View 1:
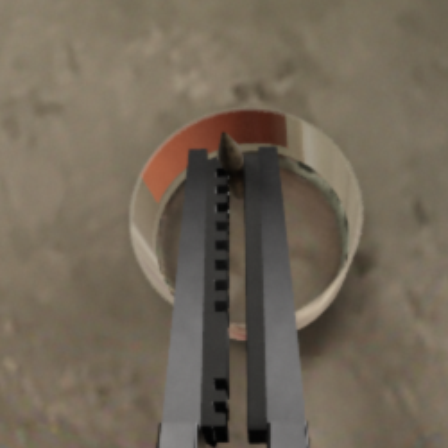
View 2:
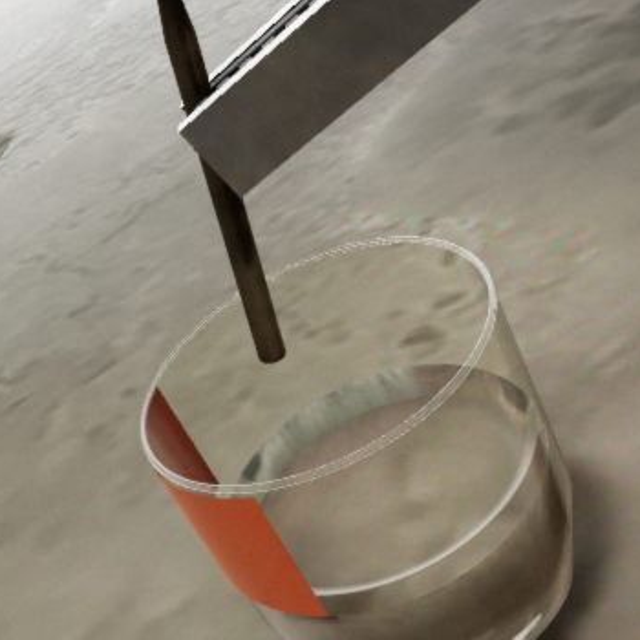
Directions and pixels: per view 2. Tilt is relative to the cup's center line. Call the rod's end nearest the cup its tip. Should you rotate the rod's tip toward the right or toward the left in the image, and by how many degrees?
Toward the right, 11.8°
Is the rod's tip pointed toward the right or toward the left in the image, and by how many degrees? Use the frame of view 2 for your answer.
Toward the left, 11.8°
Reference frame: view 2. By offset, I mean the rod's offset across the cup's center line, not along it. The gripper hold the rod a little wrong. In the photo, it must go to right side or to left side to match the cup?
Right side
